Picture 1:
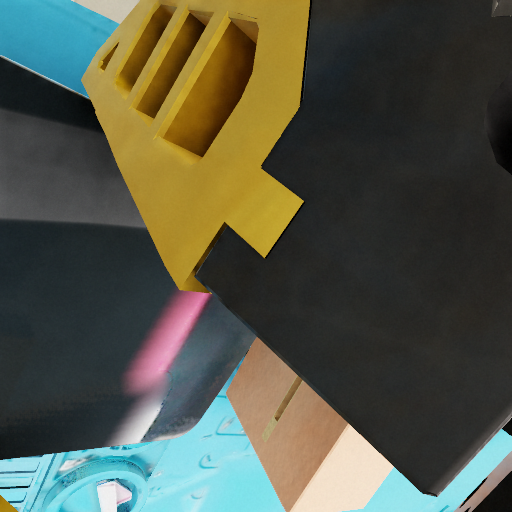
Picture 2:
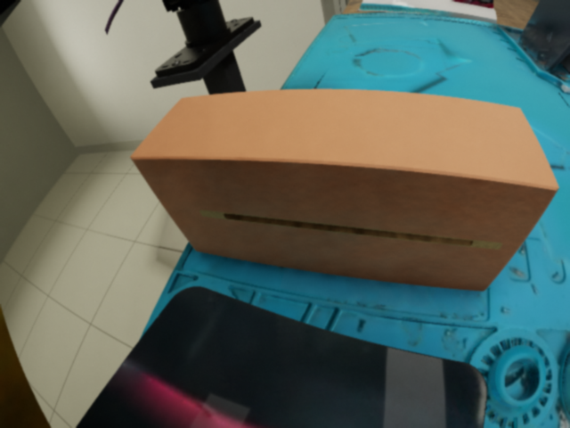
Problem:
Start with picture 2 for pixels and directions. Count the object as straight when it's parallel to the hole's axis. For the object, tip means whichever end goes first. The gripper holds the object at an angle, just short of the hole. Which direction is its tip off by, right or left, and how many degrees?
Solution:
Right, 8 degrees

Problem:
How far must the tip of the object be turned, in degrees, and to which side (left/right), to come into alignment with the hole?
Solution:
8 degrees, left

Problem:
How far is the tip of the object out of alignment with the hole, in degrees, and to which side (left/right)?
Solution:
8 degrees, right

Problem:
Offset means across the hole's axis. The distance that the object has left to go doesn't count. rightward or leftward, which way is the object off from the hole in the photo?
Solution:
rightward

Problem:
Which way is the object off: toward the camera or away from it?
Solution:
Toward the camera, 7.0 mm.

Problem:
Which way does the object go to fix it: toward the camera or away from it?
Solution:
Away from the camera, 7.0 mm.

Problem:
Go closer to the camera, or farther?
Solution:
Farther.

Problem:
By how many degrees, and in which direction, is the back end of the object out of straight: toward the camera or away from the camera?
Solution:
12°, toward the camera

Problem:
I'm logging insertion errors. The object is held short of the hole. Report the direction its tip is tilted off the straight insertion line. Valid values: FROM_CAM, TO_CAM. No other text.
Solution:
FROM_CAM
